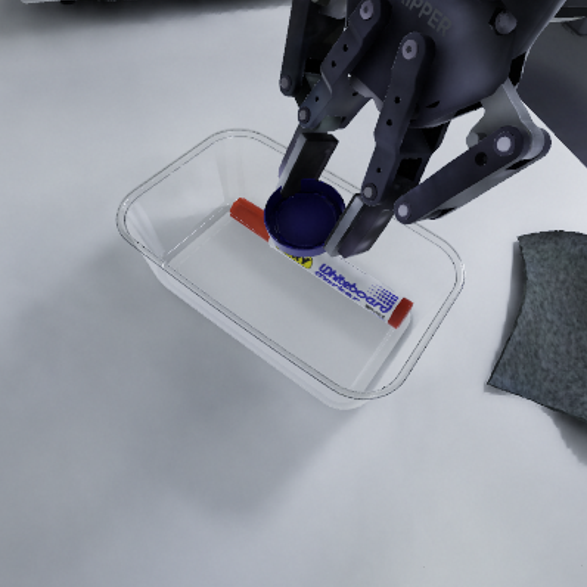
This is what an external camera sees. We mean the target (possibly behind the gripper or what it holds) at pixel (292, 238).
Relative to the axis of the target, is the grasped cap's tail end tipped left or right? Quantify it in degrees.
7.7° left

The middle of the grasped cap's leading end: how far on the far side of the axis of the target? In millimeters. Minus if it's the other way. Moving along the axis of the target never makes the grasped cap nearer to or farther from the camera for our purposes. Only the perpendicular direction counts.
0.8

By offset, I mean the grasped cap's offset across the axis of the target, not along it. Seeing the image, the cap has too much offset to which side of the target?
The right

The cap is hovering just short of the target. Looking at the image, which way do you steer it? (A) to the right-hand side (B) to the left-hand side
B

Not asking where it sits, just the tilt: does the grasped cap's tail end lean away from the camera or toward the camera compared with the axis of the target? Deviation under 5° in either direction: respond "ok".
toward

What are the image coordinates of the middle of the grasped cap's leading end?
(306, 222)

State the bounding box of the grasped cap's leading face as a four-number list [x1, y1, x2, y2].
[267, 189, 345, 257]

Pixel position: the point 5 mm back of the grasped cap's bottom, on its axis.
(305, 217)

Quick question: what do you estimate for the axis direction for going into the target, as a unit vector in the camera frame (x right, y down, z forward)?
[-0.11, 0.57, 0.81]

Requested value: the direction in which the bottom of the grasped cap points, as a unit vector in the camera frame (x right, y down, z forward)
[0.02, 0.42, 0.91]

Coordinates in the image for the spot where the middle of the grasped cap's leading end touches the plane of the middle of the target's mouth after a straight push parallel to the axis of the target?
(304, 238)
